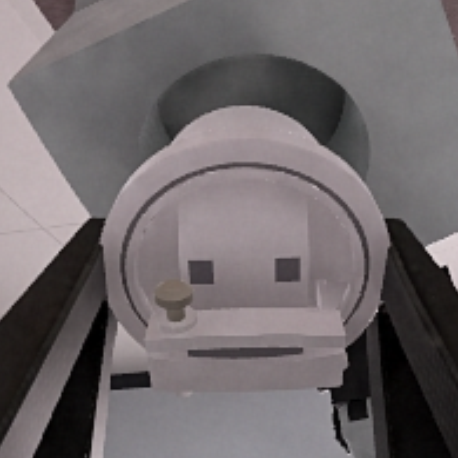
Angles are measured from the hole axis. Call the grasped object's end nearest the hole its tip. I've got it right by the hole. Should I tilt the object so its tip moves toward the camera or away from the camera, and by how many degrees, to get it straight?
Tip toward the camera, 10°
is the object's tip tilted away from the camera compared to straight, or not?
yes
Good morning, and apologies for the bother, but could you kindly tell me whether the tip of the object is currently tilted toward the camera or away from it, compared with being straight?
Away
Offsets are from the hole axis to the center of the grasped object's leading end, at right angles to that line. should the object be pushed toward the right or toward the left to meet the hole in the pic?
toward the right
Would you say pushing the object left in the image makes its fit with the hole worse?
Yes
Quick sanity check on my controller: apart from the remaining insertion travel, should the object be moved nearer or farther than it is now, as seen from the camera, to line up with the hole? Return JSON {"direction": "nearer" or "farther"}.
{"direction": "nearer"}
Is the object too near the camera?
No
